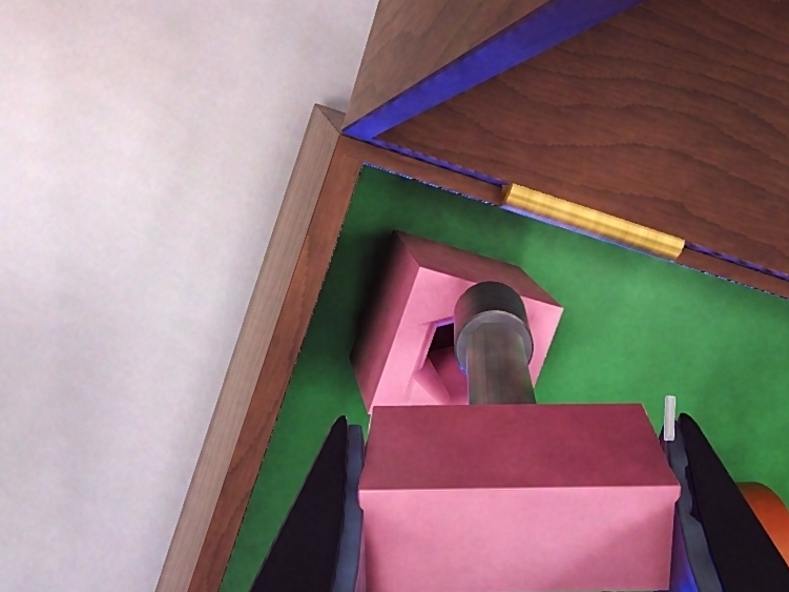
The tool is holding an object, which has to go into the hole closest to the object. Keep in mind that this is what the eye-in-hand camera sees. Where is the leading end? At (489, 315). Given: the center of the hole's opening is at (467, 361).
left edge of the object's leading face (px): (453, 315)
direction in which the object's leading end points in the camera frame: [-0.04, -0.26, 0.97]
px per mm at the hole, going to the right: 6.0
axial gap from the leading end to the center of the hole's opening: 4.9 mm
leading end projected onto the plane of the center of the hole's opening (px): (481, 305)
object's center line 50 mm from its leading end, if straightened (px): (610, 462)
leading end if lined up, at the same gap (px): (474, 372)
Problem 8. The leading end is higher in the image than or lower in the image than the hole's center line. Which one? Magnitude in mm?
higher, 9.4 mm
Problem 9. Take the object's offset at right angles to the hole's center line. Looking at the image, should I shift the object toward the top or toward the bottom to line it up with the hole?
Shift it toward the bottom of the image.
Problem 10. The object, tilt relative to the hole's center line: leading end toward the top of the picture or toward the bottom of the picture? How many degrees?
up, 1.0°
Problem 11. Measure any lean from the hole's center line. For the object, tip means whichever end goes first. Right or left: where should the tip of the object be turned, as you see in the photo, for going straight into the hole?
left
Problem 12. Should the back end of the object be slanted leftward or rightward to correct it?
It should be slanted rightward.
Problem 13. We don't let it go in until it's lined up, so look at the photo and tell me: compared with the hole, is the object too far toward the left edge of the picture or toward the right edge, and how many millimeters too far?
Toward the right edge, 2.5 mm
